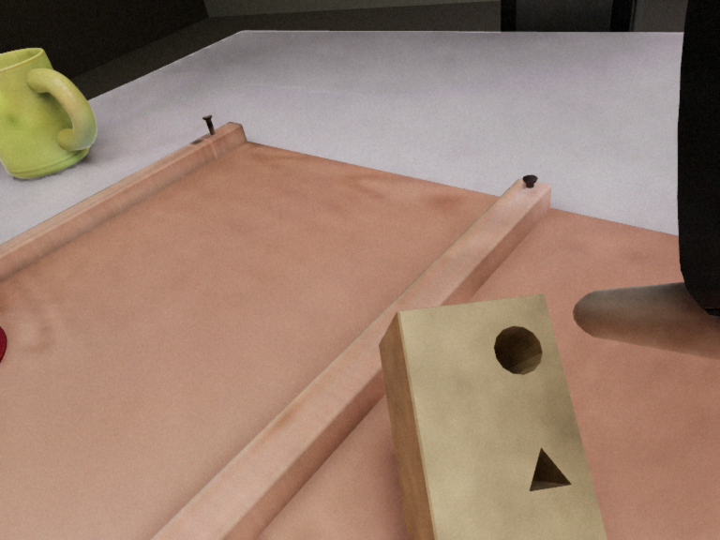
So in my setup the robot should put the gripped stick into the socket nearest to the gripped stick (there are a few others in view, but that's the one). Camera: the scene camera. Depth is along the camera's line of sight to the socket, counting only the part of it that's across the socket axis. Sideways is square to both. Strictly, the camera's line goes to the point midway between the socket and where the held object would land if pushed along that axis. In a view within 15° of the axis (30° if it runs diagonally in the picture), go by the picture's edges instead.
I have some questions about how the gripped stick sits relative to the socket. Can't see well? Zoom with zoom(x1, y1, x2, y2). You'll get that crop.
zoom(400, 150, 690, 440)
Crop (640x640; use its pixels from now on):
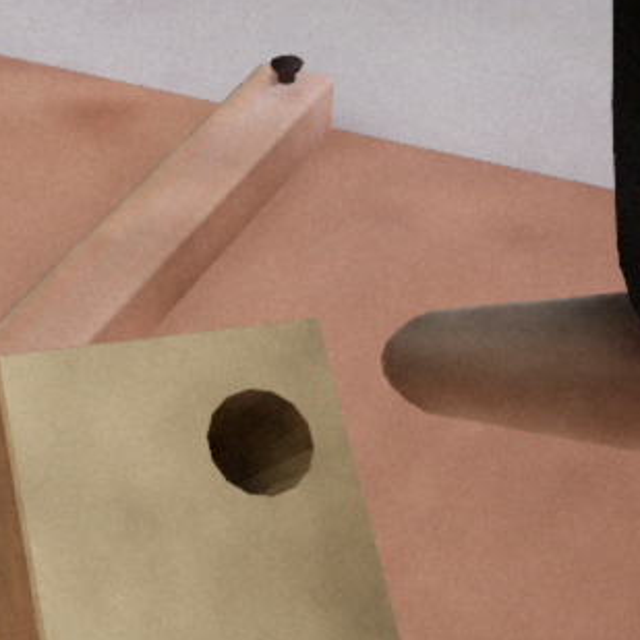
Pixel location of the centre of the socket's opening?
(260, 441)
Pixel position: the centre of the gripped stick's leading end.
(415, 361)
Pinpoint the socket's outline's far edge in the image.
(305, 418)
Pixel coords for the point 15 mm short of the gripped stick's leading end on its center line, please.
(524, 366)
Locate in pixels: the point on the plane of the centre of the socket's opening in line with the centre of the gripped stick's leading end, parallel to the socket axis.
(281, 433)
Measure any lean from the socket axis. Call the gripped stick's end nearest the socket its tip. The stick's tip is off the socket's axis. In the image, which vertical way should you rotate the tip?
Down
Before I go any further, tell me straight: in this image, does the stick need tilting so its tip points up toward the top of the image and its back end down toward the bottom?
No
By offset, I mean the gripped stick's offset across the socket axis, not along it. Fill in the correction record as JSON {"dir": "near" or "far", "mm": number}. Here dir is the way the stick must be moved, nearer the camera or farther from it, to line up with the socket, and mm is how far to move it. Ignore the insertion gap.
{"dir": "near", "mm": 2.6}
